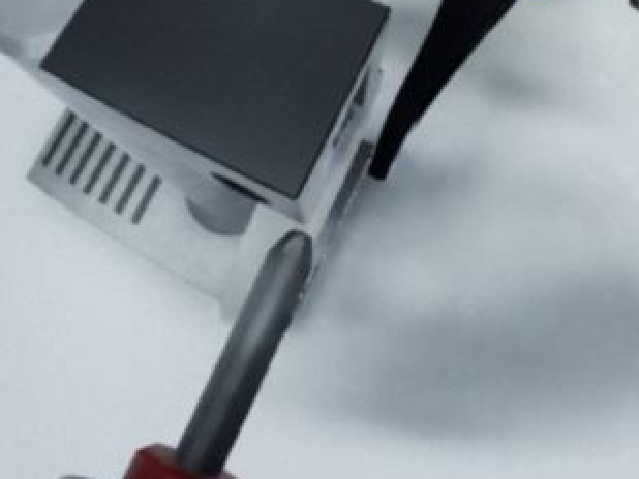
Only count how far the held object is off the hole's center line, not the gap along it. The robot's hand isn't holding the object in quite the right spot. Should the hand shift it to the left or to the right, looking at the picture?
It should shift it to the left.
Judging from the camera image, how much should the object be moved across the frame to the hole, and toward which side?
9.8 mm toward the left
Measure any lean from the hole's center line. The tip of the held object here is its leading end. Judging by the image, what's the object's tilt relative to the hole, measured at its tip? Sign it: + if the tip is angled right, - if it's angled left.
-1.9°
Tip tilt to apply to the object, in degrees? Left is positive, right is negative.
-1.9°
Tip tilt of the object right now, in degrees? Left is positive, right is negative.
+1.9°
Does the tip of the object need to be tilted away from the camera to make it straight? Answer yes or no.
no
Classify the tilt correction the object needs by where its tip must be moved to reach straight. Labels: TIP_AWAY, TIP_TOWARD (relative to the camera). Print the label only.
TIP_TOWARD
